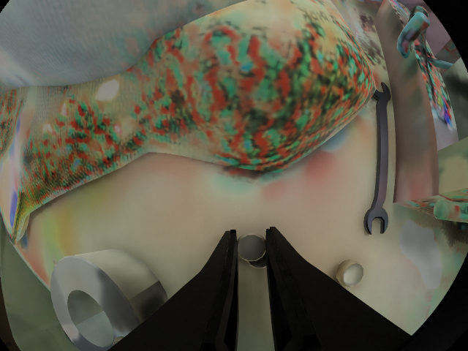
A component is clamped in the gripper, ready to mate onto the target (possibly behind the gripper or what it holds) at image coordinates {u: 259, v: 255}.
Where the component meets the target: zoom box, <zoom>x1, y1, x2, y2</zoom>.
<zoom>210, 190, 310, 290</zoom>
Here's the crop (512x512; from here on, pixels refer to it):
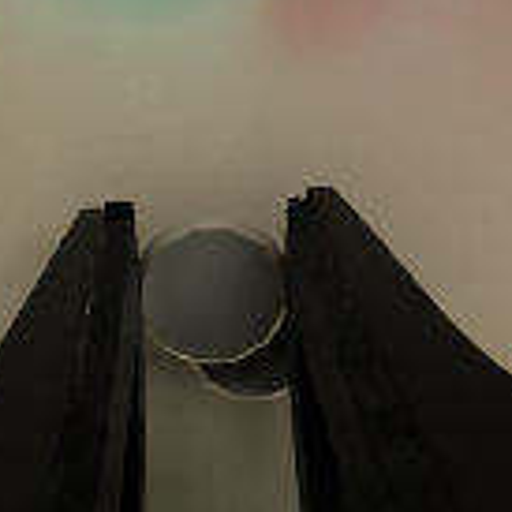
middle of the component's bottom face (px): [211, 283]
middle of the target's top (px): [255, 336]
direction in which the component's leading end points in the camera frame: [0.06, 0.07, 1.00]
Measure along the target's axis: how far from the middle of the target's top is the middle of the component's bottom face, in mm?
Hard to tell when looking along the axis: about 0 to 13 mm. A side view would settle it.
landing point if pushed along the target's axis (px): [210, 275]
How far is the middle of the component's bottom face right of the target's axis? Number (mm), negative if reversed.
-5
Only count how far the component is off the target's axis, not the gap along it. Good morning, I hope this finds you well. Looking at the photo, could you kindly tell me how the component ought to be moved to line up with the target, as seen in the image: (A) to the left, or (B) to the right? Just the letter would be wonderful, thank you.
B
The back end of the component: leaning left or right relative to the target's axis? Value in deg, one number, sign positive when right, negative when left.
1
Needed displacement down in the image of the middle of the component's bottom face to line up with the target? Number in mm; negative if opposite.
7
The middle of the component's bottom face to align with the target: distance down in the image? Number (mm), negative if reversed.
7
